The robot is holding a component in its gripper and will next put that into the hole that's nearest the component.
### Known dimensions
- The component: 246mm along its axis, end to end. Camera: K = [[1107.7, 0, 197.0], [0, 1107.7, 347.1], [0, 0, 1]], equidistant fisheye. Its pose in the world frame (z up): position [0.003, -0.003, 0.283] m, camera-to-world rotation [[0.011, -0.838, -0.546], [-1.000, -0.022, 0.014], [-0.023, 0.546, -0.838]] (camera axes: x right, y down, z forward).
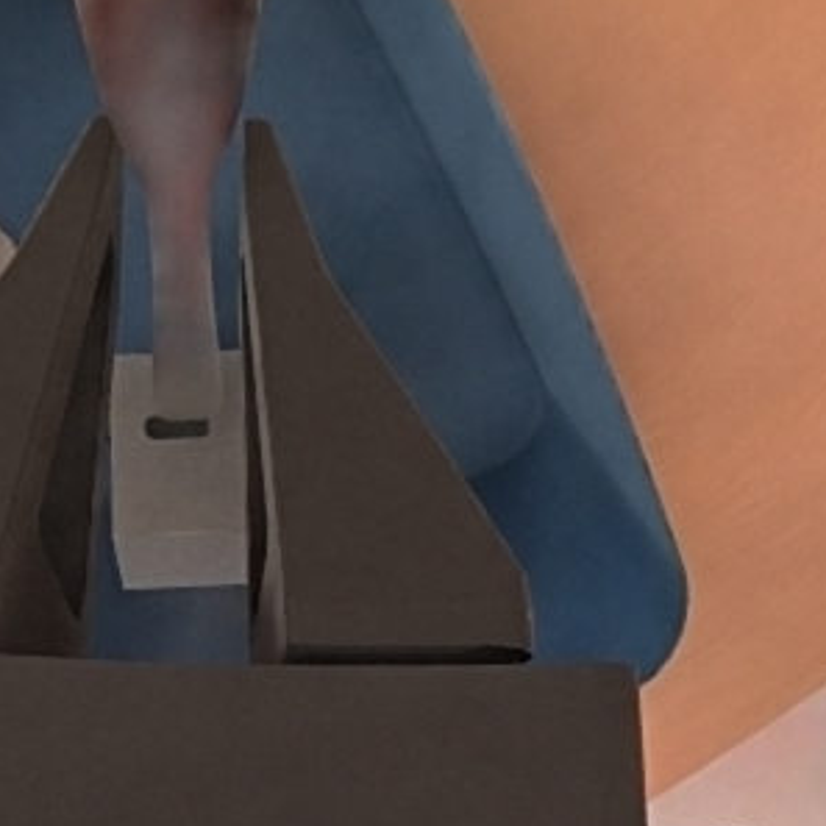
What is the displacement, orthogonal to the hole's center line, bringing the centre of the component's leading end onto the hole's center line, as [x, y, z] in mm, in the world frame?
[2.4, 2.8, -4.7]
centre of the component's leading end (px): [188, 414]

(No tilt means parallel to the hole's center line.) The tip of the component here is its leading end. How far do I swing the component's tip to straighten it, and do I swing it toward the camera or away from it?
12°, toward the camera

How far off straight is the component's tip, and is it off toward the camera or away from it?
12°, away from the camera

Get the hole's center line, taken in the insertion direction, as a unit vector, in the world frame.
[-0.89, 0.00, -0.46]
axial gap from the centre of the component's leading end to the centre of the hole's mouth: 17.3 mm

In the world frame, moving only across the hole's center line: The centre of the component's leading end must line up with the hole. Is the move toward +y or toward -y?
+y
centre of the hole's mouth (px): [177, 426]
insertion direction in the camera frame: [0.00, 0.49, 0.87]
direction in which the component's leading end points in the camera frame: [0.00, 0.30, 0.95]

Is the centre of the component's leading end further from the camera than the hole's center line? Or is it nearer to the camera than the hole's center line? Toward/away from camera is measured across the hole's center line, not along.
nearer

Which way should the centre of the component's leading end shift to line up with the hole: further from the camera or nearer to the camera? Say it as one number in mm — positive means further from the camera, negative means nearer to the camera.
5.4
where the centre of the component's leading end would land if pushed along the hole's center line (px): [189, 447]

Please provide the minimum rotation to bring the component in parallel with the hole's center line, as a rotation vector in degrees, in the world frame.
[0, 12, 0]
